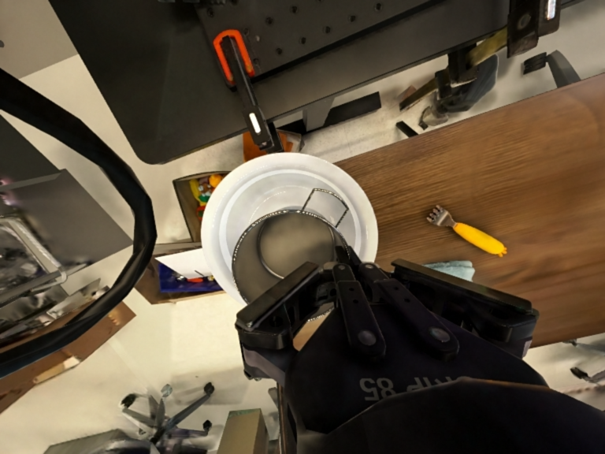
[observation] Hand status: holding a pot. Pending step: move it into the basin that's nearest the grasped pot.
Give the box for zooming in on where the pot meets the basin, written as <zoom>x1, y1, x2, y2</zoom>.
<zoom>130, 70, 450, 390</zoom>
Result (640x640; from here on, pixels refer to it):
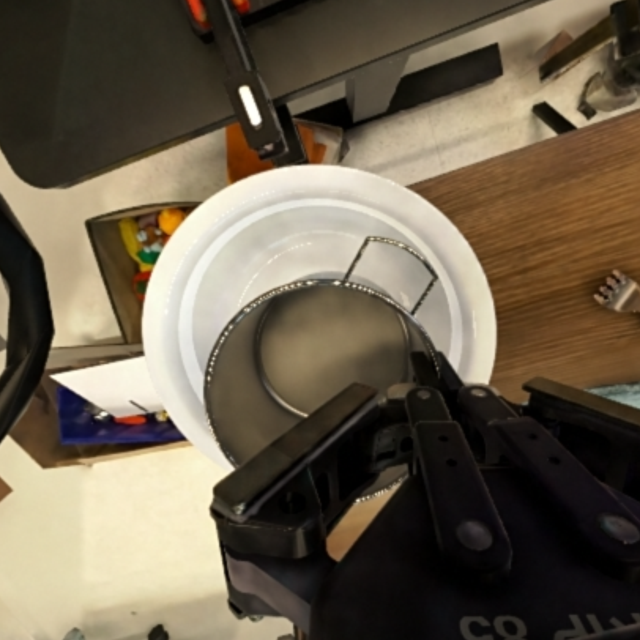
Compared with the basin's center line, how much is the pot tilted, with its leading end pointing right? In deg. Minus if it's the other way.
2
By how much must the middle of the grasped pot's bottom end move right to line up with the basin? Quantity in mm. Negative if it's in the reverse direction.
-8.2
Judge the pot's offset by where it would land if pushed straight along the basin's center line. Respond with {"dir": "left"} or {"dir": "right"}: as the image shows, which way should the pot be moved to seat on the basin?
{"dir": "left"}
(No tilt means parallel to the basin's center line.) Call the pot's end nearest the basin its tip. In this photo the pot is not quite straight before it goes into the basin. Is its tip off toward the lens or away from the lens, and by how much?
Away from the lens, 6°
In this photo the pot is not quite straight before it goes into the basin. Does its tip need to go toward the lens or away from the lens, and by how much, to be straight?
Toward the lens, 6°
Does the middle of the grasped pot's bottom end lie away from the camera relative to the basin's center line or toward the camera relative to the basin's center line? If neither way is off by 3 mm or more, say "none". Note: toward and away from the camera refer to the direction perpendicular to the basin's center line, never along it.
toward
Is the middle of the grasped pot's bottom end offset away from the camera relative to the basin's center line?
no
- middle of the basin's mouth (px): (318, 349)
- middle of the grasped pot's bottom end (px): (332, 351)
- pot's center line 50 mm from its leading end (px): (326, 384)
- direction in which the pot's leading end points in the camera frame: [0.02, -0.20, 0.98]
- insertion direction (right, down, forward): [0.00, -0.30, 0.95]
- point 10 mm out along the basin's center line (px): (317, 355)
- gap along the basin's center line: 10.8 mm
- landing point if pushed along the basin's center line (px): (333, 343)
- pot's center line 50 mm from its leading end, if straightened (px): (328, 396)
